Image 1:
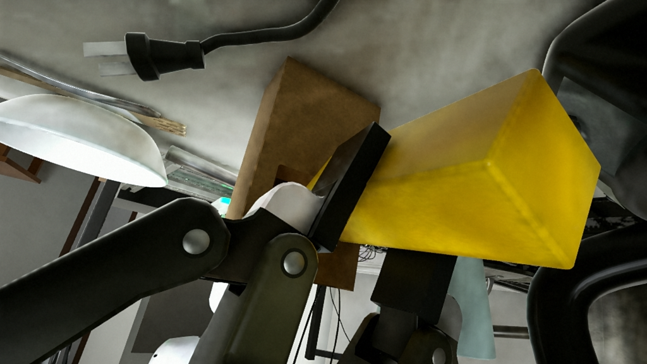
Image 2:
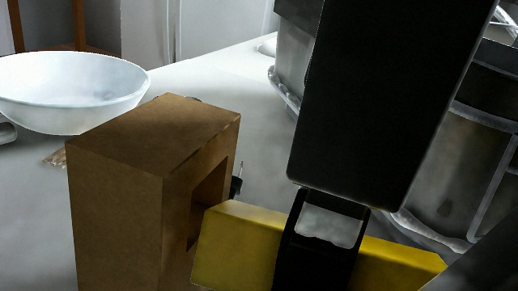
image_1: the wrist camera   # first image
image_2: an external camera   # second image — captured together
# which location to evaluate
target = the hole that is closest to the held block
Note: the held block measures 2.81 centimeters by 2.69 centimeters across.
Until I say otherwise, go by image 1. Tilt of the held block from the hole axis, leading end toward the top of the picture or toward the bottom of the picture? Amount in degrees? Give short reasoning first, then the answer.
Leading end at (336, 198)
50 mm back along its center line: (421, 184)
If it were straight, that would be at (427, 174)
The difference has a component of 8.4 px toward the bottom of the picture
At about 3.49 px/mm, that's 8.4 / 3.49 = 2.4 mm
Its tail end leans asin(2.4 / 50) = 3° that way, so its leading end points toward the top of the picture
Answer: up, 3°

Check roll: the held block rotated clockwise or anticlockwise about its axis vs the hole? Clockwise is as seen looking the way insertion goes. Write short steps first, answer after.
Across its leading end, its midline runs from (313, 176) to (357, 218)
Matched to the hole, that would run from (307, 188) to (362, 206)
So it's rolled about 25° clockwise
Answer: clockwise

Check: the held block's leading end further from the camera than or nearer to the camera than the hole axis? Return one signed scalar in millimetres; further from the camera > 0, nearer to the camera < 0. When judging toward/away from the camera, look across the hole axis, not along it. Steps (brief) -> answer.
Image 1: leading end at (336, 198), hole at (303, 206)
Image 2: leading end at (210, 237), hole at (208, 202)
Let g be the gap along the axis, d the offset away from image 1's camera, and s the offset downward in image 1
s ≈ 0.0 mm
In image 1 it looks 14.9 mm out along the axis: 0.44 g + 0.9 d = 14.9
In image 2 it looks 5.9 mm out along the axis: 0.95 g - 0.11 d - 0.29 s = 5.9
Solving: g = 7.7 mm, d = 12.8 mm
Answer: 12.8

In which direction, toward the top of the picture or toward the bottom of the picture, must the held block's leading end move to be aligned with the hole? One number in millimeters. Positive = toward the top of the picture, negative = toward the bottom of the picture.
0.0

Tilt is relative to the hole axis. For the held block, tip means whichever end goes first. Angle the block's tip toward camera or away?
toward

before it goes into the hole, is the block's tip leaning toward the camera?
no

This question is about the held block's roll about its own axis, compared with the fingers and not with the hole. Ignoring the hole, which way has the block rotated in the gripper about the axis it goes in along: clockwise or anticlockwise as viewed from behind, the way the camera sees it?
clockwise

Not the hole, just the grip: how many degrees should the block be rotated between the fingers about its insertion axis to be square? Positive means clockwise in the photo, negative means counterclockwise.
-6°

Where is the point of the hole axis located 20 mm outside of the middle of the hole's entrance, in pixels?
(325, 200)

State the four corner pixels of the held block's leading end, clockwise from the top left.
(331, 154), (372, 196), (340, 242), (294, 199)

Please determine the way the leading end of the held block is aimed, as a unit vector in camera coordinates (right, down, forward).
[-0.44, 0.13, 0.89]

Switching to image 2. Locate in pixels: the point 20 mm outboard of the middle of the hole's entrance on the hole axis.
(253, 218)

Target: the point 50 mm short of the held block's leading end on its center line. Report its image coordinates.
(341, 275)

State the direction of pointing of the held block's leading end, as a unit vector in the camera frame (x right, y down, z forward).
[-0.95, -0.21, 0.24]

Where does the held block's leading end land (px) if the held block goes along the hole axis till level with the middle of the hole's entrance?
(193, 230)

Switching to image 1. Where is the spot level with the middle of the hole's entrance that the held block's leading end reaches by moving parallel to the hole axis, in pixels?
(327, 200)

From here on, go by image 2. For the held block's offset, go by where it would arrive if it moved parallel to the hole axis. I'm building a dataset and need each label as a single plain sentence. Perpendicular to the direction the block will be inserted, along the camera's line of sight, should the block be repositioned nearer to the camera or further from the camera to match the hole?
It should be repositioned further from the camera.

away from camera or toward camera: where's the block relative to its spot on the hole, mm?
toward camera, 4.1 mm
